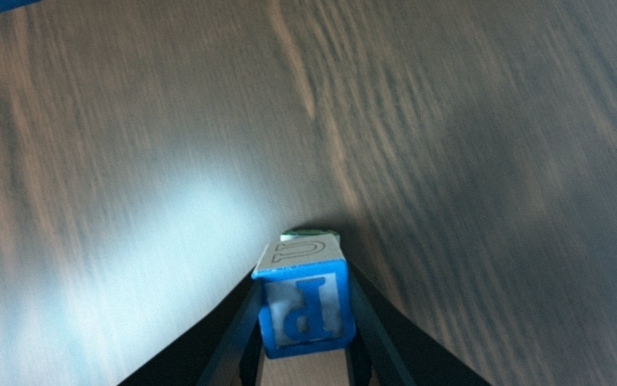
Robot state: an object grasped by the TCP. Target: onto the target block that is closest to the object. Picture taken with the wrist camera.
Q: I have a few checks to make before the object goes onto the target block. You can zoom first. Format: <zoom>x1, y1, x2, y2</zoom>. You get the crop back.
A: <zoom>250, 190, 370, 310</zoom>
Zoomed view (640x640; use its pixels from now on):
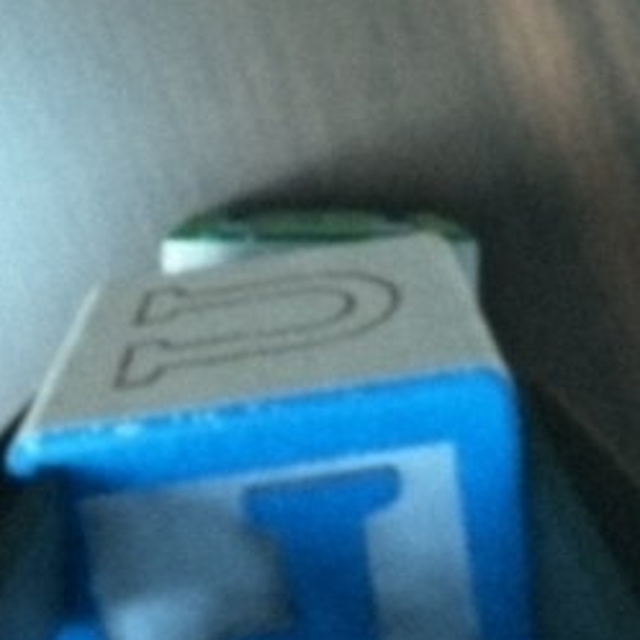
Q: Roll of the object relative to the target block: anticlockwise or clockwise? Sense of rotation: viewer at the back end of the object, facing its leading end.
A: anticlockwise
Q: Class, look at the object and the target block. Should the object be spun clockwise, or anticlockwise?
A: clockwise
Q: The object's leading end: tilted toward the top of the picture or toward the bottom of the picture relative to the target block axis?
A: up
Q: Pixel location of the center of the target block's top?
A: [320, 397]
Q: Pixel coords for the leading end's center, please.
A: [293, 426]
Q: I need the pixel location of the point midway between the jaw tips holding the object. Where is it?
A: [298, 440]
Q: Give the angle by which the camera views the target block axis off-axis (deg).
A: 12
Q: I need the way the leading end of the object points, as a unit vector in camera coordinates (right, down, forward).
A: [-0.02, -0.09, 1.00]
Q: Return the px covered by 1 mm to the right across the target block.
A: 10.5
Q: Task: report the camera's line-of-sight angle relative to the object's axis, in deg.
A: 24
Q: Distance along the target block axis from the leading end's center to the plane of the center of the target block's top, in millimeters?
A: Hard to tell from nearly end-on: roughly 4 to 17 mm. A side view would help.
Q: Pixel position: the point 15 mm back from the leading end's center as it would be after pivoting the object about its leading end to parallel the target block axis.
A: [294, 477]
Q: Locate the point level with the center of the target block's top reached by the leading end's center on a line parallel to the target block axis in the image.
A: [292, 396]
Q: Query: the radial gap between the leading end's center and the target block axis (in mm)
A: 2.6
